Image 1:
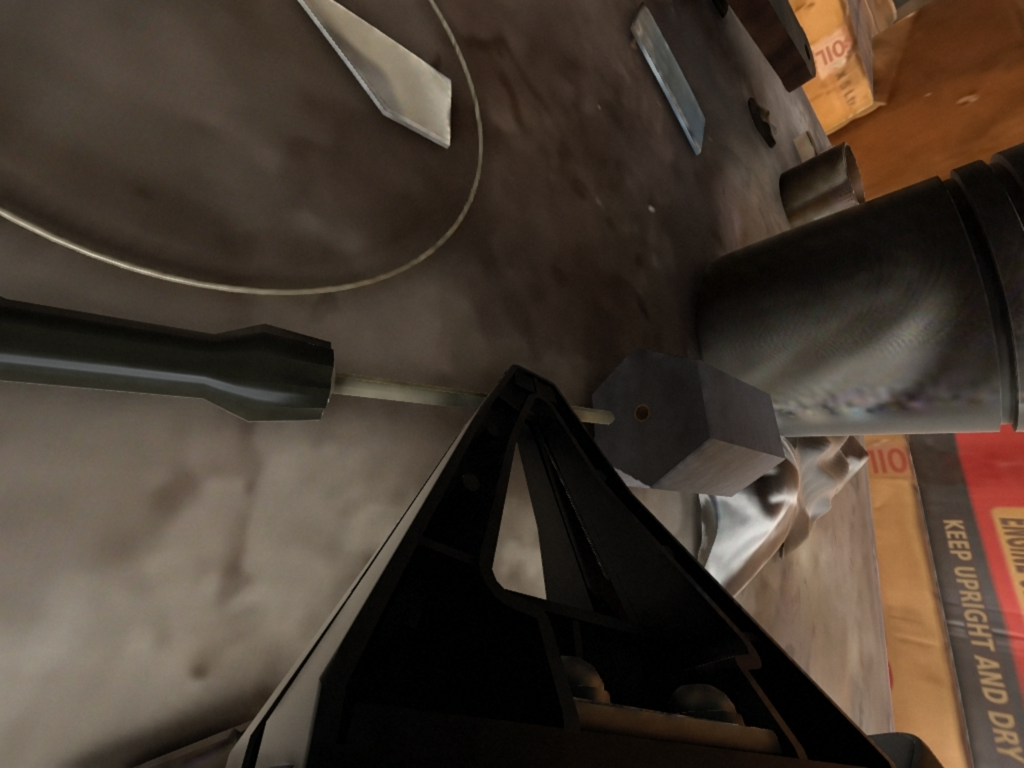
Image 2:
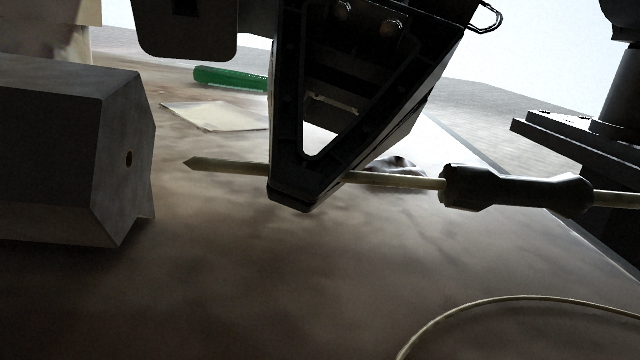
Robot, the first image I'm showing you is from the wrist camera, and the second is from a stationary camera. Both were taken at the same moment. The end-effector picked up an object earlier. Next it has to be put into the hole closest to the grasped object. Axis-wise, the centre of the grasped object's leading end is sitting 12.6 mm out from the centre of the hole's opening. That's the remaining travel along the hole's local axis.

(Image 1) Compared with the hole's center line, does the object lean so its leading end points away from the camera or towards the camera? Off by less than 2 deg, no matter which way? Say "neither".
neither
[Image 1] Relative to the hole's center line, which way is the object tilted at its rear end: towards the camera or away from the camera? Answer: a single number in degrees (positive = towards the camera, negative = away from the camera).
1.3
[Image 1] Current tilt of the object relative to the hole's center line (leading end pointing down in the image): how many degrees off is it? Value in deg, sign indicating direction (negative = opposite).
-4.6
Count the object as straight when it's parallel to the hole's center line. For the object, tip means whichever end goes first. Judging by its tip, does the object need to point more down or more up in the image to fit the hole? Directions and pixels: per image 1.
down
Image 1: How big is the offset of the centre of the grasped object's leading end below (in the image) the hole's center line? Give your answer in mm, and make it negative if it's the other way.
3.9
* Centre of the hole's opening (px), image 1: (642, 412)
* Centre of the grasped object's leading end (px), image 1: (614, 418)
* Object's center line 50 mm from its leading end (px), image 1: (470, 399)
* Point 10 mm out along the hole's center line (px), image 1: (622, 407)
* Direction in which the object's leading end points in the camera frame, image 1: [0.80, 0.14, 0.58]
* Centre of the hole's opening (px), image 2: (129, 159)
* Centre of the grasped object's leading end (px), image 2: (182, 162)
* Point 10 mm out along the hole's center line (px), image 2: (168, 163)
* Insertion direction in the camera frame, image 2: [-0.99, -0.11, -0.12]
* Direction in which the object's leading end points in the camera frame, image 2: [-0.98, -0.08, -0.20]
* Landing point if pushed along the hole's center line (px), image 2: (134, 157)
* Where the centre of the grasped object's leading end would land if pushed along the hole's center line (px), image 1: (640, 425)
